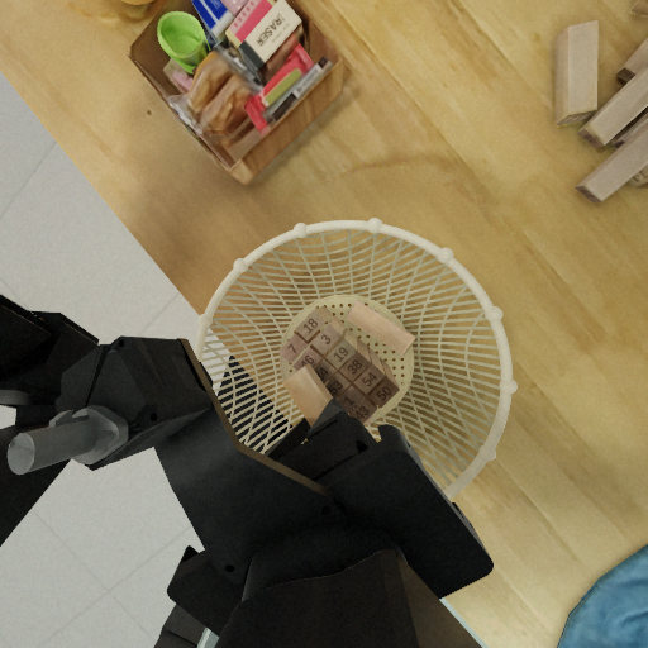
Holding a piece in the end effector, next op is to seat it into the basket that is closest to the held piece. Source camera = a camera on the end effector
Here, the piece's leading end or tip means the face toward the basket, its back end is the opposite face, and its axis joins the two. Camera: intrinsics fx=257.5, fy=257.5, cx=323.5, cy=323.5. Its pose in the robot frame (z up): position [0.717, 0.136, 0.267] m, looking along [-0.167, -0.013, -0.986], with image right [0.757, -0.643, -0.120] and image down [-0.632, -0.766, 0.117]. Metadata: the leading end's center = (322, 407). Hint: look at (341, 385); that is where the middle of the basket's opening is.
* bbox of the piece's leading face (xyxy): [287, 362, 360, 452]
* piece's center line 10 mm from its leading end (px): (320, 411)
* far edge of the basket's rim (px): (310, 518)
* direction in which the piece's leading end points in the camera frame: [0.17, 0.00, 0.98]
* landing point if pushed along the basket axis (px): (323, 402)

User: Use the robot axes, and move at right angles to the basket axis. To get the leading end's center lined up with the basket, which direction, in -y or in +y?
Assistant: +y

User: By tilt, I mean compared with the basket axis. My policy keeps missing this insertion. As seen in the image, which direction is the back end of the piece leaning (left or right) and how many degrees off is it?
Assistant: Left, 4 degrees

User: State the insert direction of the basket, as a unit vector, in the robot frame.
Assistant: [0.00, 0.00, -1.00]

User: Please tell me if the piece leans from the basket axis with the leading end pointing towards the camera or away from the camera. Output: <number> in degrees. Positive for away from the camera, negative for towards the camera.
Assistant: +6

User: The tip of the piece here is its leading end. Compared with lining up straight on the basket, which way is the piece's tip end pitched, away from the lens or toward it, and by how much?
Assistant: Away from the lens, 6°

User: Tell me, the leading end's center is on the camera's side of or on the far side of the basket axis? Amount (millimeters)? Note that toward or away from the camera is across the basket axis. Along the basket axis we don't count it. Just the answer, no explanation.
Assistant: 17 mm to the far side

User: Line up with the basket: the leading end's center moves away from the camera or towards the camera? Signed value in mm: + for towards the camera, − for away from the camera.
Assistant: +17

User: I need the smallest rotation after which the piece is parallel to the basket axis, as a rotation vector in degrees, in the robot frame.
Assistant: [7, -2, 0]
